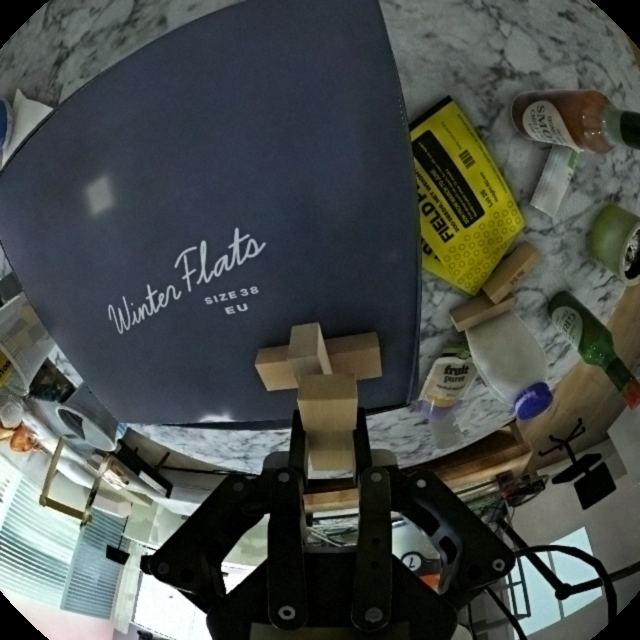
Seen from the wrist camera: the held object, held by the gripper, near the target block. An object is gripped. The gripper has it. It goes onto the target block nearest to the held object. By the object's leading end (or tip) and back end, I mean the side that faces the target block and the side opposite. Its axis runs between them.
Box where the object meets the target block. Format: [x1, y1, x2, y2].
[220, 310, 400, 490]
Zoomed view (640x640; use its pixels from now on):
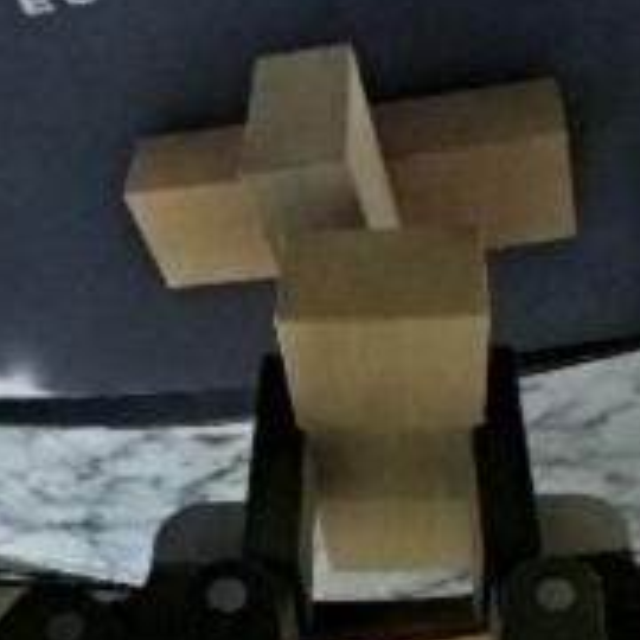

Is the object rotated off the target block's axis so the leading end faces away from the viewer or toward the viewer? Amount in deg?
1° toward

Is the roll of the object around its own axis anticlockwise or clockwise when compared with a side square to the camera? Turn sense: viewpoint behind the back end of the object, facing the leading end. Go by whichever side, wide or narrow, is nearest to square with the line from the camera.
Anticlockwise

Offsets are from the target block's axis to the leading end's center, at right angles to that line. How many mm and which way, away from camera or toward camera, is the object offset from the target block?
4.4 mm away from the camera.

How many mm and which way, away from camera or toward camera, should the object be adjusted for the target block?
4.4 mm toward the camera.

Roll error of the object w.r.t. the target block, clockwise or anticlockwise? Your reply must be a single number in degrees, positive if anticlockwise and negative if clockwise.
-8

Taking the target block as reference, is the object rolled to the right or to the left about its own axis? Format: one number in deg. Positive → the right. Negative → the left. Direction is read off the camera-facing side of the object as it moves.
8

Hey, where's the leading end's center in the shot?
(392, 390)

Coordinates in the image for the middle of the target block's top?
(353, 339)

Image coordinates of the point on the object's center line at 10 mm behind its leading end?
(393, 445)

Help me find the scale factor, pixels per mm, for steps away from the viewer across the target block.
3.9

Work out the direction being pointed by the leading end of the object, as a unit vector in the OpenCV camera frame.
[0.01, -0.60, 0.80]

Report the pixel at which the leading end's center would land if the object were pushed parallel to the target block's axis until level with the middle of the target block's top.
(392, 356)

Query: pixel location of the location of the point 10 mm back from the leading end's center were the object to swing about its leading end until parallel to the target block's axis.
(393, 444)
